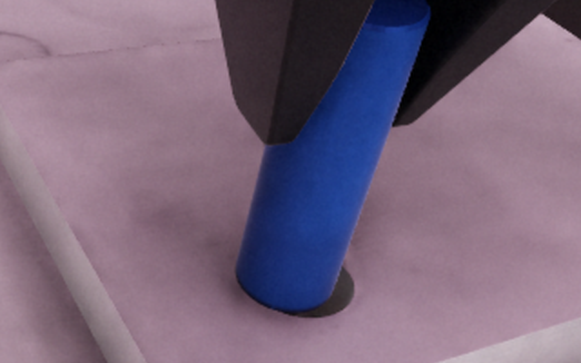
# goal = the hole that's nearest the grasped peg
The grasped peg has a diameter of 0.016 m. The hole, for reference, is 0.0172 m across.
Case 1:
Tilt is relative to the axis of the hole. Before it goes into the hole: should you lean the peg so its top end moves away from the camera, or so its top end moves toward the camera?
away

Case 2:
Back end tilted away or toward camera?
toward

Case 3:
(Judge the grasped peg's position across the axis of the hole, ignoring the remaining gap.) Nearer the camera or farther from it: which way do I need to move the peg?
Farther from it.

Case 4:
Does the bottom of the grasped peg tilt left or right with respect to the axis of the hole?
Left

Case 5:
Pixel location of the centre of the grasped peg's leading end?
(284, 277)

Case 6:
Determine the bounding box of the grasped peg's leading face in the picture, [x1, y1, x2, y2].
[234, 242, 333, 315]

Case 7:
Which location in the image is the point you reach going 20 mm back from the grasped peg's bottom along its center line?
(312, 181)

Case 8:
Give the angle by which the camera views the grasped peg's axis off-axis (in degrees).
46

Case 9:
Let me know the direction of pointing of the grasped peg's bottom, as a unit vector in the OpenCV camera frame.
[-0.20, 0.71, 0.68]

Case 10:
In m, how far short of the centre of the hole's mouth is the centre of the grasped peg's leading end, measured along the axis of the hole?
0.0022 m

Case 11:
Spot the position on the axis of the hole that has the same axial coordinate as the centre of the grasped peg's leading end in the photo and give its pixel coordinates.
(304, 270)

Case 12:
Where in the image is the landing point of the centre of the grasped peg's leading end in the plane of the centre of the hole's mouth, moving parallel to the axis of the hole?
(282, 288)
